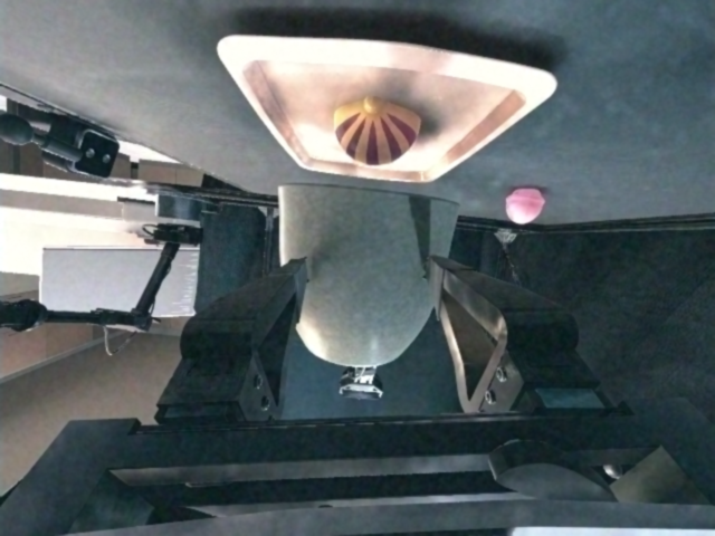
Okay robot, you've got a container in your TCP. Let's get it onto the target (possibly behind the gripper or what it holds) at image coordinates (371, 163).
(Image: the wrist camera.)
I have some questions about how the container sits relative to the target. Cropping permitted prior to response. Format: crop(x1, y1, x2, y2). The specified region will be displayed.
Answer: crop(210, 70, 520, 380)
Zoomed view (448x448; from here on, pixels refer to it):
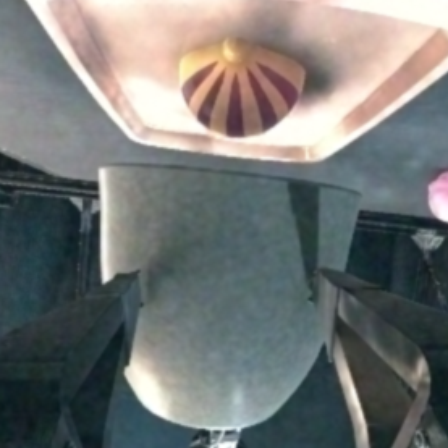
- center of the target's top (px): (234, 134)
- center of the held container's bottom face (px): (229, 182)
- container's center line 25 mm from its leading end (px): (224, 233)
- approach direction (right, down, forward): [0.11, -0.99, -0.11]
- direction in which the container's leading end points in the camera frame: [0.10, -0.98, -0.18]
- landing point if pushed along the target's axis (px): (234, 139)
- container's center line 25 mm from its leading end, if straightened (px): (224, 233)
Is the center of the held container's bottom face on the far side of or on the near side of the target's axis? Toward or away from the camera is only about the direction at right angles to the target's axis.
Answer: far side
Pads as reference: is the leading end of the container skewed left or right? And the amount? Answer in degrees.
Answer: 6 degrees right
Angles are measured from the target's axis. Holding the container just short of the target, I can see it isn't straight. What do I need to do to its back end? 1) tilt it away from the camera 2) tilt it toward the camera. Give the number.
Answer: 2
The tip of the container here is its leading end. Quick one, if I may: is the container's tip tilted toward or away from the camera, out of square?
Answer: Toward
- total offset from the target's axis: 8.4 mm
